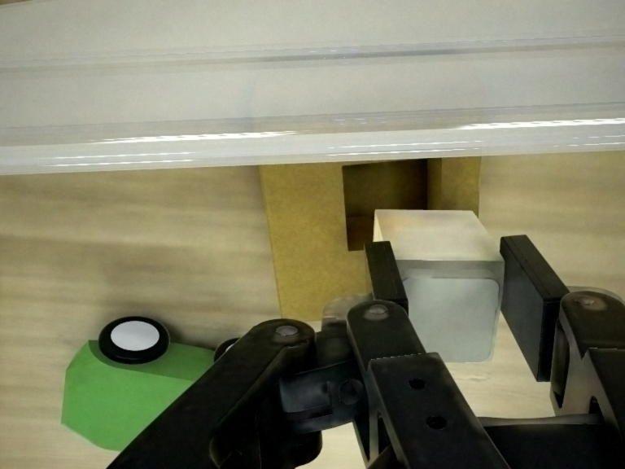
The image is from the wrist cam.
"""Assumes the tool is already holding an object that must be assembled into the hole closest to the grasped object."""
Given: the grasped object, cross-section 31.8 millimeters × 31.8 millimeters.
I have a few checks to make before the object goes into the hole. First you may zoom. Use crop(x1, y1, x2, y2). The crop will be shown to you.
crop(270, 40, 570, 340)
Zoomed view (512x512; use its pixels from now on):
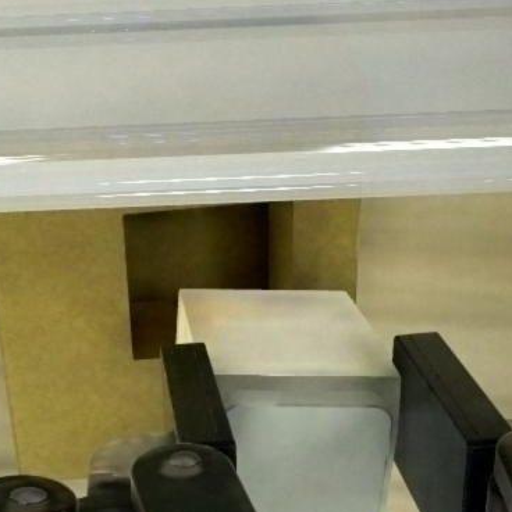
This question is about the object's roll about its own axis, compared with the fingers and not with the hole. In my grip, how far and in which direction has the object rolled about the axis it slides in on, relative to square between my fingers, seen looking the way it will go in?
5° clockwise
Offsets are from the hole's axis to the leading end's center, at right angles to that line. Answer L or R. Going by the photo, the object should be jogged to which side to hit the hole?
L
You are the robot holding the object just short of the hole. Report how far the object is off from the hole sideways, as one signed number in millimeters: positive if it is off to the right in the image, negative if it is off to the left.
+3.7 mm
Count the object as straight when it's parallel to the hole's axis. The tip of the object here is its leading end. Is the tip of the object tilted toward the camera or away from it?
away
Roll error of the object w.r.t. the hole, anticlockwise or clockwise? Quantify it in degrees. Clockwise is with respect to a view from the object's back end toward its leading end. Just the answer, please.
6° clockwise
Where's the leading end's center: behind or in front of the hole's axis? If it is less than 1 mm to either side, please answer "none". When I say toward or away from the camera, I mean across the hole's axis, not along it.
Behind
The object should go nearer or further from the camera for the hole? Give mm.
Nearer, 14.3 mm.
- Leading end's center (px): [255, 365]
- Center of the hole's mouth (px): [210, 283]
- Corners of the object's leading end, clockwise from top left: [178, 288], [346, 290], [328, 437], [170, 435]
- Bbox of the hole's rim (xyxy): [122, 199, 293, 360]
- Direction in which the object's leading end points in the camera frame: [0.01, -0.39, 0.92]
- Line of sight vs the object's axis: 27°
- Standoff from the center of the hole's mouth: 0.0116 m
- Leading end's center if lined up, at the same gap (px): [217, 310]
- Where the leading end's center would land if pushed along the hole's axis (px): [246, 336]
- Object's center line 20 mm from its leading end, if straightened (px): [274, 422]
